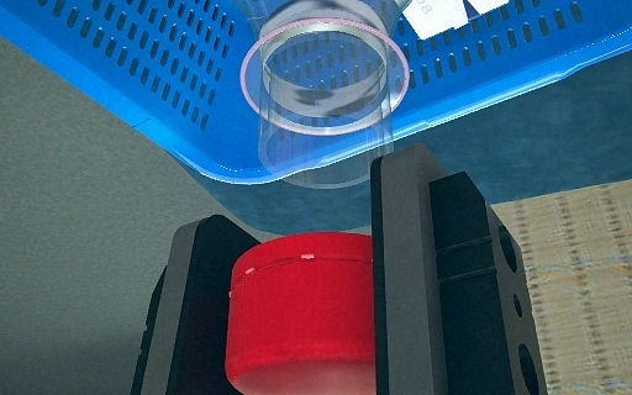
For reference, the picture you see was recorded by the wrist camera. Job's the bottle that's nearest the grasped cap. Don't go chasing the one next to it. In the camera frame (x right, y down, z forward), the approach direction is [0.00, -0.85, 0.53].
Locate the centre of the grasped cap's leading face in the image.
x=330, y=278
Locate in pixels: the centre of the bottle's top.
x=325, y=152
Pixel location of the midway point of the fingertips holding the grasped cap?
x=320, y=249
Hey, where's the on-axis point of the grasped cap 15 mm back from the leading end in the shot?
x=329, y=374
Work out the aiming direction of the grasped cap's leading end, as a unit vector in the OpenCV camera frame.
[0.02, -0.85, 0.53]
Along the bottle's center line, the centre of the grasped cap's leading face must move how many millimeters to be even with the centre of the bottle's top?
26.3 mm
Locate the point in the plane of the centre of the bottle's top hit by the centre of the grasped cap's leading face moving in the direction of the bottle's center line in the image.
x=328, y=143
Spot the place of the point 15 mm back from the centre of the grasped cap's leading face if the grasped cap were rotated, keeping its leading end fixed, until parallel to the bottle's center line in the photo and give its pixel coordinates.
x=332, y=375
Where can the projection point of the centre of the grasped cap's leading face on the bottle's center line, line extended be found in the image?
x=327, y=285
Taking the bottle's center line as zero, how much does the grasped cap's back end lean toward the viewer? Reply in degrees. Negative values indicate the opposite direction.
1
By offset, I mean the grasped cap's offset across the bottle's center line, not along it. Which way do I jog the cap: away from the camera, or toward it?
away
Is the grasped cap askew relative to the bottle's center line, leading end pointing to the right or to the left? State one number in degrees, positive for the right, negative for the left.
1
